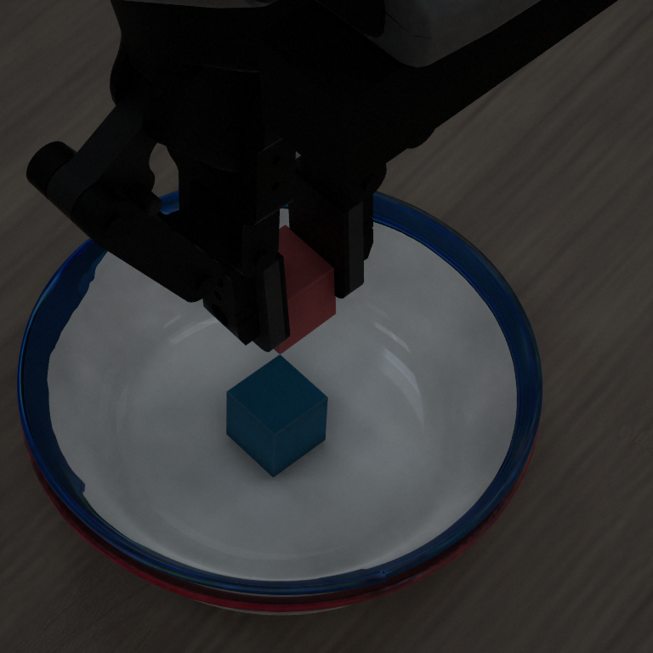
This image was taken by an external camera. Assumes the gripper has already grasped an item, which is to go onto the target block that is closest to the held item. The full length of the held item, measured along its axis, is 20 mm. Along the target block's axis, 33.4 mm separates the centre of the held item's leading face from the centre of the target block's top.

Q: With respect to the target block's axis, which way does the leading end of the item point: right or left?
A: Right
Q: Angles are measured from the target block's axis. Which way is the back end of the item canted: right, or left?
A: It's canted left.
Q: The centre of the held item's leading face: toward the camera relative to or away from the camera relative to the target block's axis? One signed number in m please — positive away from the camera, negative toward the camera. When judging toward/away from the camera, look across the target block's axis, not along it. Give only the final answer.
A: 0.0021
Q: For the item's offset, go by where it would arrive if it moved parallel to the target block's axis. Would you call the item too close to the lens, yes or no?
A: No
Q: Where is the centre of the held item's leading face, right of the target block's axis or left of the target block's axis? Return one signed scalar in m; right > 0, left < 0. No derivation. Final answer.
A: 0.0012
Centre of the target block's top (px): (277, 394)
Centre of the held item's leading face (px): (283, 312)
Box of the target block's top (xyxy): [225, 352, 329, 436]
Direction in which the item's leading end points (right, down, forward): [0.02, 0.60, 0.80]
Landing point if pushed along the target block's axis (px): (281, 388)
